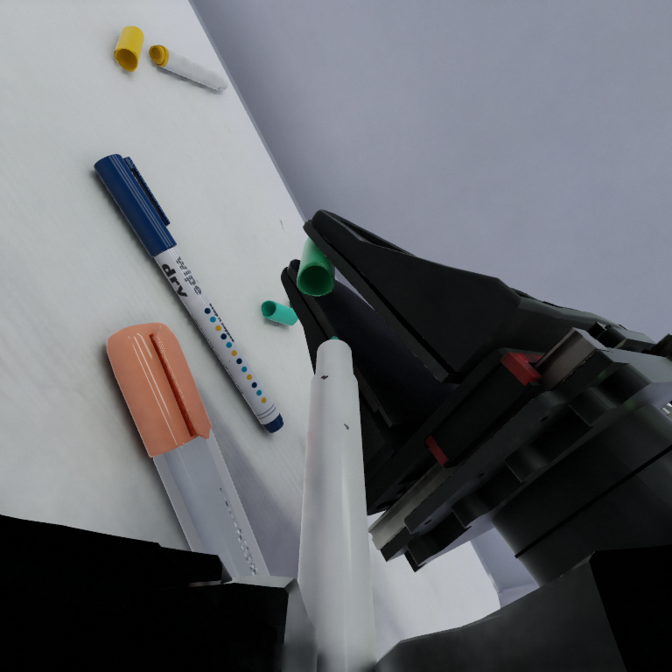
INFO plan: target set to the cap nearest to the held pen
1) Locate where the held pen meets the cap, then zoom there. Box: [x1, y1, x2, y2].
[180, 200, 430, 450]
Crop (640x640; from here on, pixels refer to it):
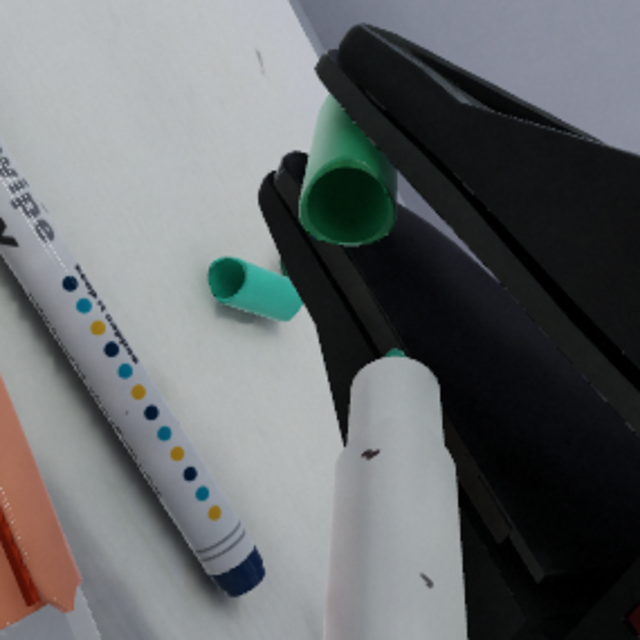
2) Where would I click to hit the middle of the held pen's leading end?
[395, 352]
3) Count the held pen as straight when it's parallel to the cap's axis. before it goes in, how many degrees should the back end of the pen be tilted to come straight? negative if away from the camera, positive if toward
+5°
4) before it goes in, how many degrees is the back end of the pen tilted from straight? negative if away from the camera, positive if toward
-5°
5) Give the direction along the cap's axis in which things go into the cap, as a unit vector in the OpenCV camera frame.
[0.00, -0.53, 0.85]
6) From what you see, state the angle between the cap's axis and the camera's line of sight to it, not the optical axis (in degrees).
25 degrees
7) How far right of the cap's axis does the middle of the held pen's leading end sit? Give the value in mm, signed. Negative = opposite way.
6.4
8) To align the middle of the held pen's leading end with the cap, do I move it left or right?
Left
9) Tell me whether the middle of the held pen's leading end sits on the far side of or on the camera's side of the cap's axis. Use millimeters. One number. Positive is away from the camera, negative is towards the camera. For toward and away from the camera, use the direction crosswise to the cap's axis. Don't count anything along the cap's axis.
8.5
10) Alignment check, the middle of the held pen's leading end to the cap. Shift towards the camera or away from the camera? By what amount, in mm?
Towards, 8.5 mm
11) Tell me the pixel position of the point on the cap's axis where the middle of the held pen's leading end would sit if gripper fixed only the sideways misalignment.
[339, 281]
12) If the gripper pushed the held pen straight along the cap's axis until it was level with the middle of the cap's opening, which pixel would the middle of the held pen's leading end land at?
[396, 270]
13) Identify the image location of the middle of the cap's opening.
[347, 206]
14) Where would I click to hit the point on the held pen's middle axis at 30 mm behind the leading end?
[395, 555]
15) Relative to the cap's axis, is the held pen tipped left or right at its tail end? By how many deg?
Right, 1 degree
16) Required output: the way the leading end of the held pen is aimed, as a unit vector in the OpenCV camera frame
[-0.01, -0.60, 0.80]
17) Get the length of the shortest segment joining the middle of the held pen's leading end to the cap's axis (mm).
10.6 mm
